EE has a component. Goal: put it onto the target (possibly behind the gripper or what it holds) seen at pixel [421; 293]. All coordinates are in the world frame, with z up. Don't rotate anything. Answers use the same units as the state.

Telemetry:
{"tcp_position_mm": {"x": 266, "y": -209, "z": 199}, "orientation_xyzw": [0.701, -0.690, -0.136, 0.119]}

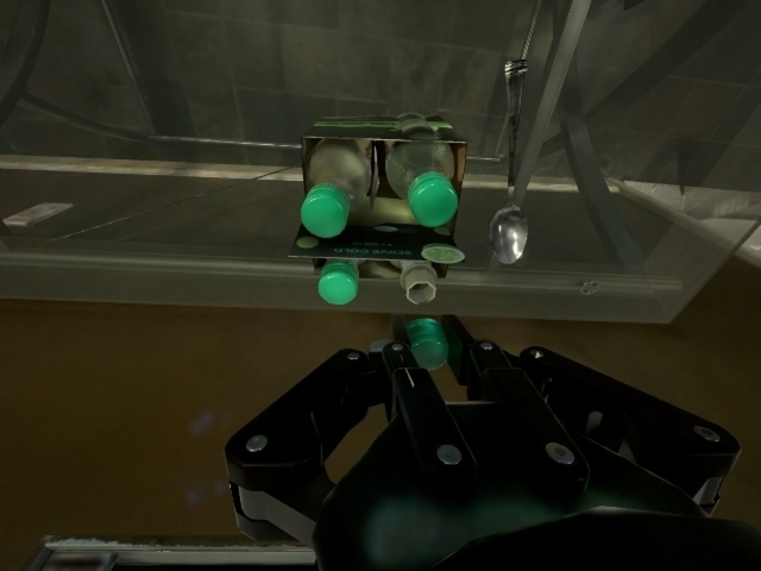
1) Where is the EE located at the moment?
{"x": 266, "y": -209, "z": 199}

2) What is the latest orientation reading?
[0.701, -0.690, -0.136, 0.119]

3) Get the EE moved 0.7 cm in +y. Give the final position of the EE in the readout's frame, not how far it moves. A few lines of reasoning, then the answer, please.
Now at {"x": 266, "y": -209, "z": 199}
Move by {"x": 0, "y": 7, "z": 0}
x: 266 + 0 = 266
y: -209 + 7 = -202
z: 199 + 0 = 199
Answer: {"x": 266, "y": -202, "z": 199}
